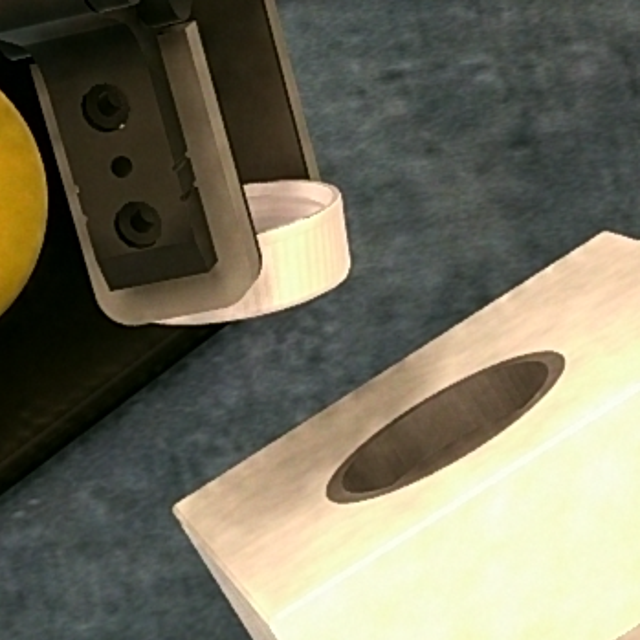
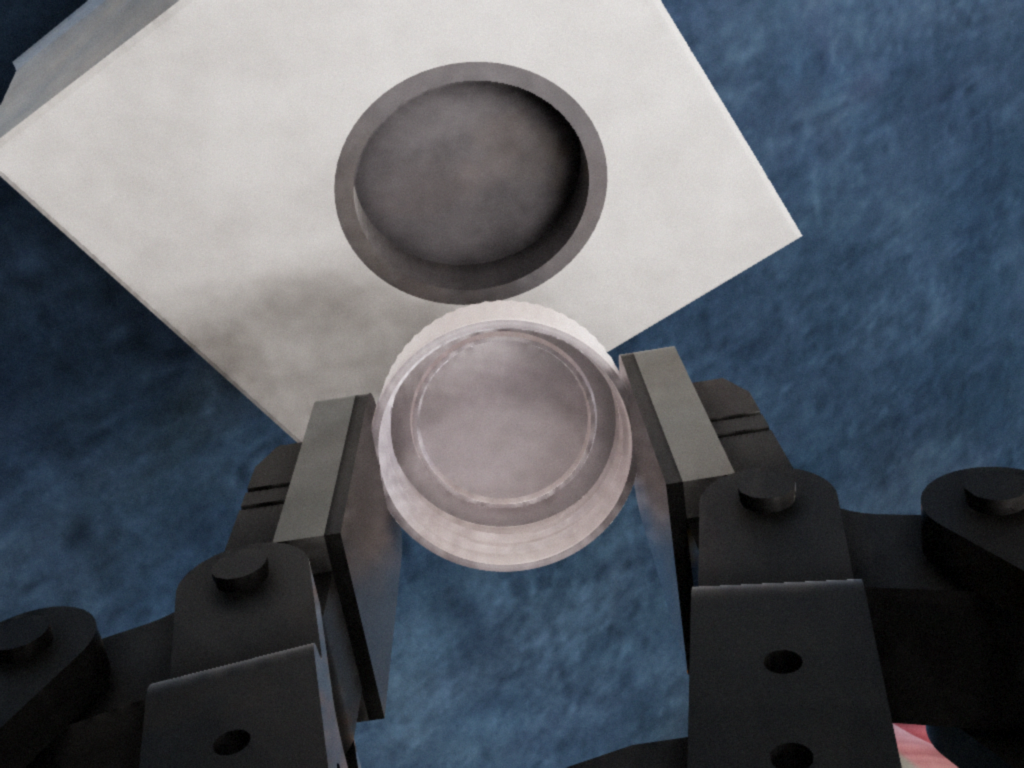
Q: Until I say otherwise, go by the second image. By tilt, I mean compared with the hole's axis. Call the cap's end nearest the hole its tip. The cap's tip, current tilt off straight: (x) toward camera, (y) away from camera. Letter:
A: y
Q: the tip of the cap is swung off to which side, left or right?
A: right
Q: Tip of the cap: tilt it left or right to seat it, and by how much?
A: Left by 2°
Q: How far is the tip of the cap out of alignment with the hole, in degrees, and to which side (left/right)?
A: 2 degrees, right
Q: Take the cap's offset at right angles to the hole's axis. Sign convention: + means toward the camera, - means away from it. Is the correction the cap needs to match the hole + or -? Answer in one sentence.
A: The correction is +.
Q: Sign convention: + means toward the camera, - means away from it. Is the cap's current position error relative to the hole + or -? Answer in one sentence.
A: The error is -.
